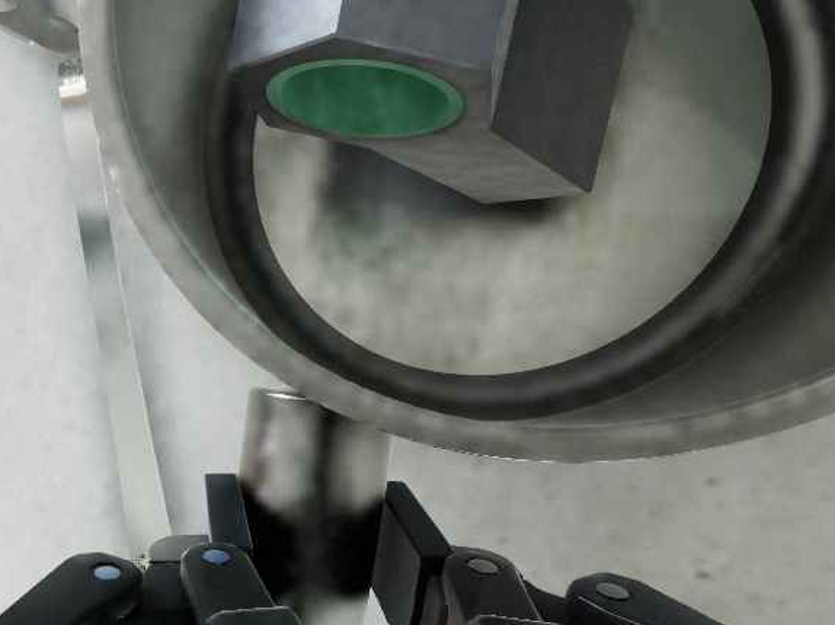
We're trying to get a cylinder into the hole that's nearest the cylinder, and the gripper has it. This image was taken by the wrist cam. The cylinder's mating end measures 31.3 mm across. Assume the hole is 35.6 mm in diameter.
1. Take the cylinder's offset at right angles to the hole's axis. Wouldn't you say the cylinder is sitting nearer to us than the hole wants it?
Yes

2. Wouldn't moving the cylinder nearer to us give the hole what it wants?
No

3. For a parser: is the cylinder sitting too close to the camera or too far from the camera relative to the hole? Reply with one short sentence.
It is too close to the camera.

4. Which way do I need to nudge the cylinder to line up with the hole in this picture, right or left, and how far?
Left, 4 mm

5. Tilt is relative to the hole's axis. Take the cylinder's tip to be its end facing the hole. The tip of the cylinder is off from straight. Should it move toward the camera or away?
away

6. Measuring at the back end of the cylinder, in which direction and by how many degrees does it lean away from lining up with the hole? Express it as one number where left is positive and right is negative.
-3°
